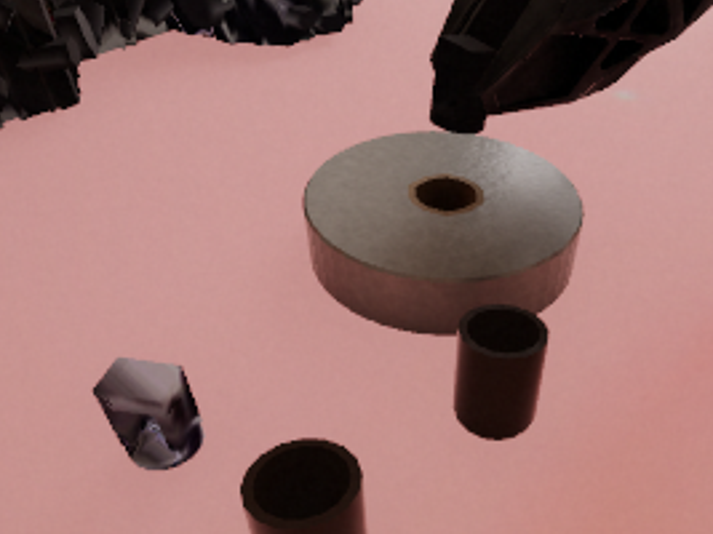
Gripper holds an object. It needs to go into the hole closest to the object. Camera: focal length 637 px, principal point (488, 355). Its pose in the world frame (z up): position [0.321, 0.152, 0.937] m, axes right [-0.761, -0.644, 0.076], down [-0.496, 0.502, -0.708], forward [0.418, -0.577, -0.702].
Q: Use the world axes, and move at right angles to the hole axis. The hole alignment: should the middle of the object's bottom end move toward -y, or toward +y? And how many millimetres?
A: +y, 2 mm
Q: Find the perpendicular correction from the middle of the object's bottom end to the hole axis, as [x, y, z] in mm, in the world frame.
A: [0.2, 2.3, 0.0]
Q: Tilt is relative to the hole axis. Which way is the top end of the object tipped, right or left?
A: It's tipped right.
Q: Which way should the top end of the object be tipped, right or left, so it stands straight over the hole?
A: It should be tipped left.
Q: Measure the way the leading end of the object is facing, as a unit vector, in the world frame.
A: [0.02, 0.15, -0.99]
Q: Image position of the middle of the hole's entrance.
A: (446, 193)
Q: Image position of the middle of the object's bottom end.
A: (456, 125)
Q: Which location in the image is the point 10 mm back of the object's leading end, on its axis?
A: (464, 75)
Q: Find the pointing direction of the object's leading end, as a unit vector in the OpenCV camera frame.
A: [-0.18, 0.76, 0.62]
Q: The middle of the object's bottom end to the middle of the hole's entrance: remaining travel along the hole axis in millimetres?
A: 15 mm
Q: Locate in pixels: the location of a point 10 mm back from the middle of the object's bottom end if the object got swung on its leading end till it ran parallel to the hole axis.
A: (458, 76)
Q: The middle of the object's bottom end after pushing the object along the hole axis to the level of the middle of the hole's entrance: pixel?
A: (453, 190)
